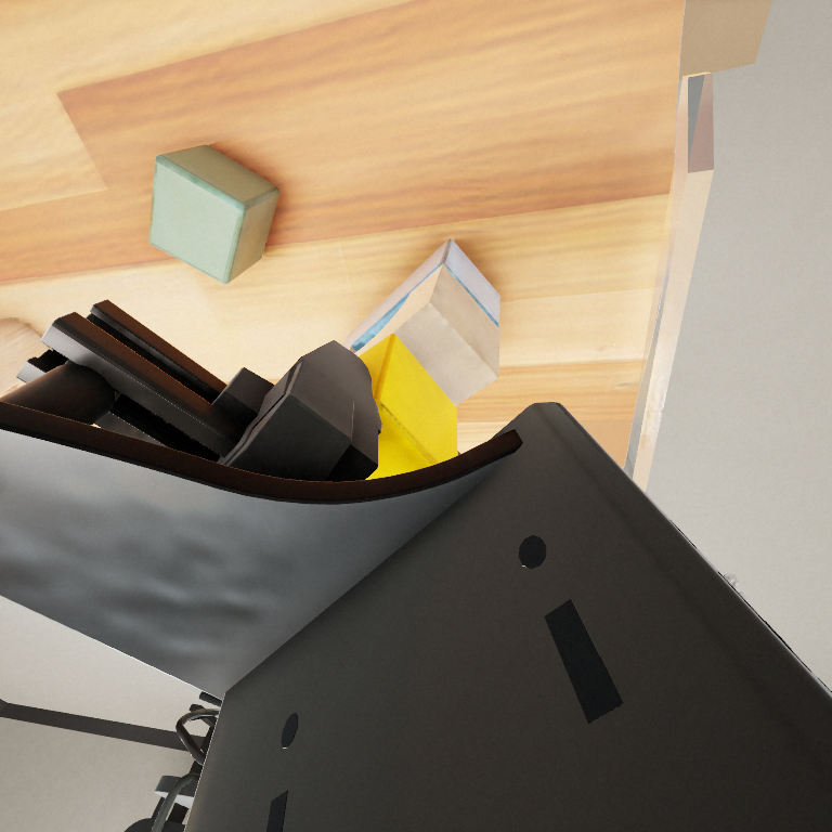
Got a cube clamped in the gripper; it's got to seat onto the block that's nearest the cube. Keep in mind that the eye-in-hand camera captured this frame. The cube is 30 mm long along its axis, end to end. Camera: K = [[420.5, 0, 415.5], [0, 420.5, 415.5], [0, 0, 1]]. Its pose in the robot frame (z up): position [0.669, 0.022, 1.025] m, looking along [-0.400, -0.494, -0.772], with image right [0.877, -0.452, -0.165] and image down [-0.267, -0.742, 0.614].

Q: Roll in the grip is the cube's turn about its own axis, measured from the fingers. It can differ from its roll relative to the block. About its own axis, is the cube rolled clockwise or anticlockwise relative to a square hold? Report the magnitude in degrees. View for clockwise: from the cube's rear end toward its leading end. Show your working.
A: Across its leading end, its midline runs from (351,359) to (417,430)
Square in the fingers, that would run from (346,363) to (422,427)
So it's rolled about 8° clockwise
Final answer: clockwise, 8°
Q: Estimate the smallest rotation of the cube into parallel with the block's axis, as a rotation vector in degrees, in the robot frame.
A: [-1, -5, 0]
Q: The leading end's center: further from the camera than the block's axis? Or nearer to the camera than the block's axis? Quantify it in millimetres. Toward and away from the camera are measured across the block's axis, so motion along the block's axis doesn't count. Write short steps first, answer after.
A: Leading end at (386,396), block at (389,397)
Gap along the axis ≈ 12.1 mm
Pushed straight on, it lands at (395,372)
Its miss has a component of 25.3 px nearer to the camera
Scale that way ≈ 2.68 px/mm
Offset = 25.3 / 2.68 = 9.4 mm
Final answer: nearer, 9.4 mm
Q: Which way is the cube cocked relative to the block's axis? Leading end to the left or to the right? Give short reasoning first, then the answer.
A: Leading end at (386,396)
10 mm back along its center line: (381,419)
If it were straight, that would be at (377,419)
The difference has a component of 3.1 px to the right
At about 3.98 px/mm, that's 3.1 / 3.98 = 0.8 mm
Its rear end leans asin(0.8 / 10) = 5° that way, so its leading end points to the left
Final answer: left
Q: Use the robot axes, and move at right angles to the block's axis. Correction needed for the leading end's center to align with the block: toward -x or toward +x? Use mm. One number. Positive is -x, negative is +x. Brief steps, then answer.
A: Move to the right ≈ 1.0 mm, along [0.70, -0.72, 0.00]
Move further from the camera ≈ 9.4 mm, along [-0.72, -0.70, 0.00]
x: 1.0 × 0.7 + 9.4 × -0.72 = -6.1 mm
Final answer: 6.1
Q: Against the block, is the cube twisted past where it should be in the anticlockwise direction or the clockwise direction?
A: clockwise
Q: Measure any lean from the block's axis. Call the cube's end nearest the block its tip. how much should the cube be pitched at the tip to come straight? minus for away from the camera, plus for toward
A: +3°
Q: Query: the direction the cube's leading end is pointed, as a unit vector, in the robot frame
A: [-0.09, 0.02, -1.00]
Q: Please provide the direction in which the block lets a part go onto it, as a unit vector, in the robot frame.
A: [0.00, 0.00, -1.00]
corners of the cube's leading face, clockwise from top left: (313,385), (394,330), (458,408), (380,450)
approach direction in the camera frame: [0.17, -0.61, 0.77]
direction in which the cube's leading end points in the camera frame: [0.07, -0.60, 0.80]
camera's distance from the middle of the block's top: 13.0 cm
